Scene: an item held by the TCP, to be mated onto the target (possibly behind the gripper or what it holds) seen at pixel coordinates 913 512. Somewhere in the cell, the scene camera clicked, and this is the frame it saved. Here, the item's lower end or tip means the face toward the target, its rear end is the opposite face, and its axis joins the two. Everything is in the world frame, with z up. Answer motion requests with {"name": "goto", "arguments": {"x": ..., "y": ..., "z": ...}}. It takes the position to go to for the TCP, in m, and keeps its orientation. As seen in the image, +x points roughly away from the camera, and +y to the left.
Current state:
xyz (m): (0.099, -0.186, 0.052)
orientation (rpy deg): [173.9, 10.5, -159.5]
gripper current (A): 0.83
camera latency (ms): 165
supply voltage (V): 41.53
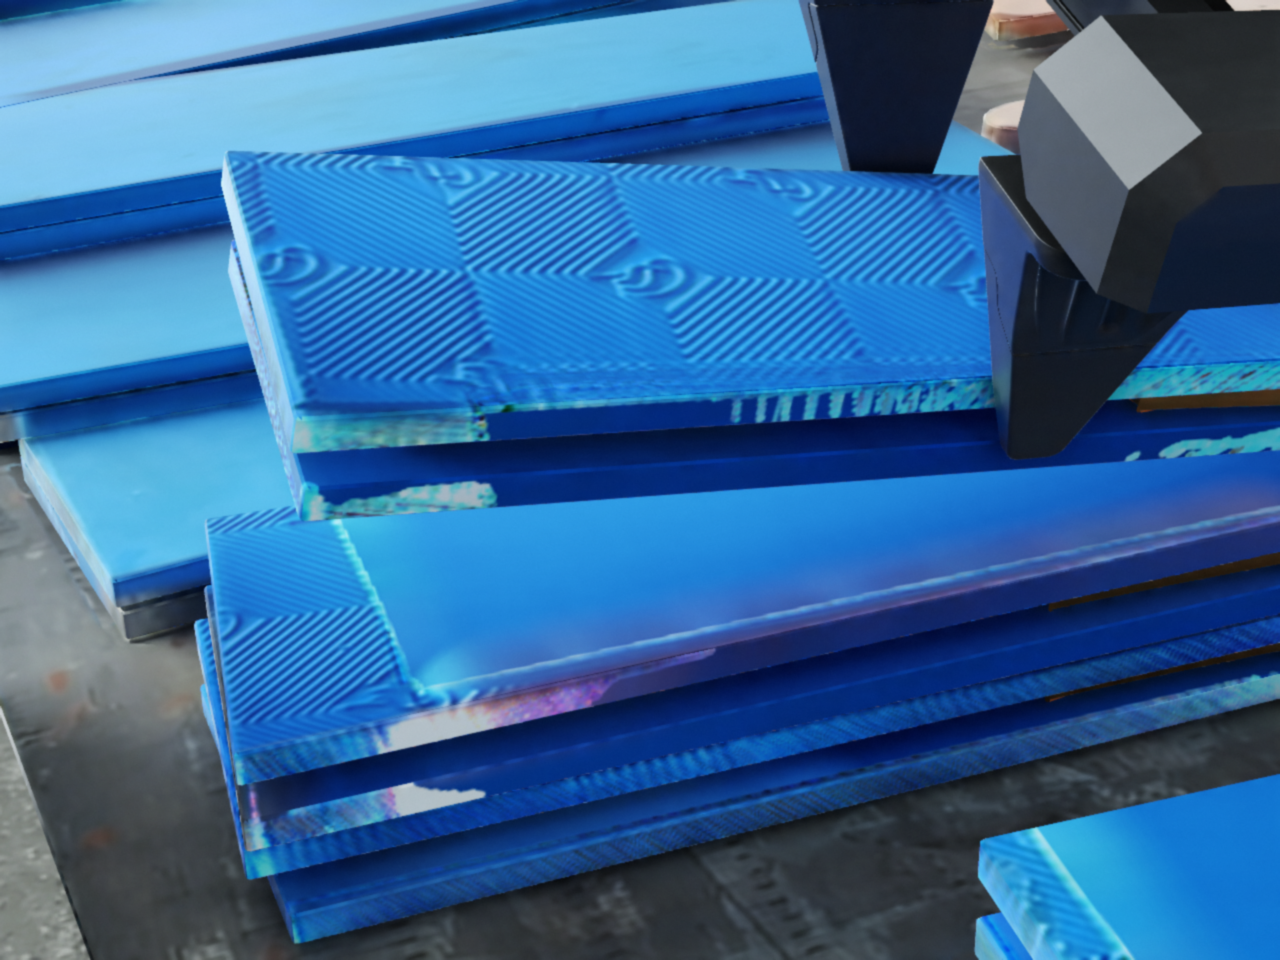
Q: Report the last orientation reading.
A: [173.9, 10.5, -159.5]
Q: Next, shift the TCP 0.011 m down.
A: {"name": "goto", "arguments": {"x": 0.099, "y": -0.186, "z": 0.041}}
